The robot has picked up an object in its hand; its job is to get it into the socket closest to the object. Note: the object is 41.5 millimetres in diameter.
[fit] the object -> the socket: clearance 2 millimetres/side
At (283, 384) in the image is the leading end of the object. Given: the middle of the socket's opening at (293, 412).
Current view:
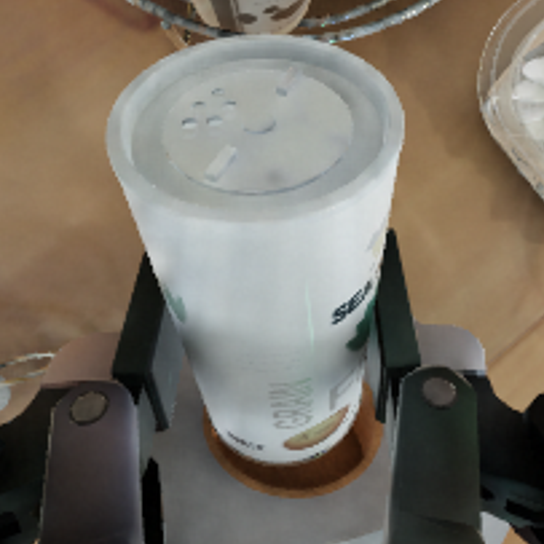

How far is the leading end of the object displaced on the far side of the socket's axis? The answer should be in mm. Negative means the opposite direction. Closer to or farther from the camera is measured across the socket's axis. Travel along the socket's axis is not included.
-1
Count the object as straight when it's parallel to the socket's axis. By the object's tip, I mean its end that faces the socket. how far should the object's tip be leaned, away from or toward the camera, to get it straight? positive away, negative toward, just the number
-19°
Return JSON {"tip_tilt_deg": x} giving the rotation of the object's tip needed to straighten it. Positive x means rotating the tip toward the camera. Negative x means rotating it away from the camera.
{"tip_tilt_deg": 19}
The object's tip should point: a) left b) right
a
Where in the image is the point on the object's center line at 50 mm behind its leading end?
(273, 277)
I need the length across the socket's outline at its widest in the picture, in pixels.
165 px
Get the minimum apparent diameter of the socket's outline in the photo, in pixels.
136 px
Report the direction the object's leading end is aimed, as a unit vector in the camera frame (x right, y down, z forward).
[-0.01, 0.66, 0.75]
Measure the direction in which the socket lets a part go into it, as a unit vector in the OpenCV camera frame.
[-0.11, 0.86, 0.50]
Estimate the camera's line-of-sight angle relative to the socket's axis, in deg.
40°
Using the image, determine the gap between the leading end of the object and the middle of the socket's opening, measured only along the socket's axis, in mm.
11 mm
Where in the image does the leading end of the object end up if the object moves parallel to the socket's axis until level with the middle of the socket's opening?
(280, 413)
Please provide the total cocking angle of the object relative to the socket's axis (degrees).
19°
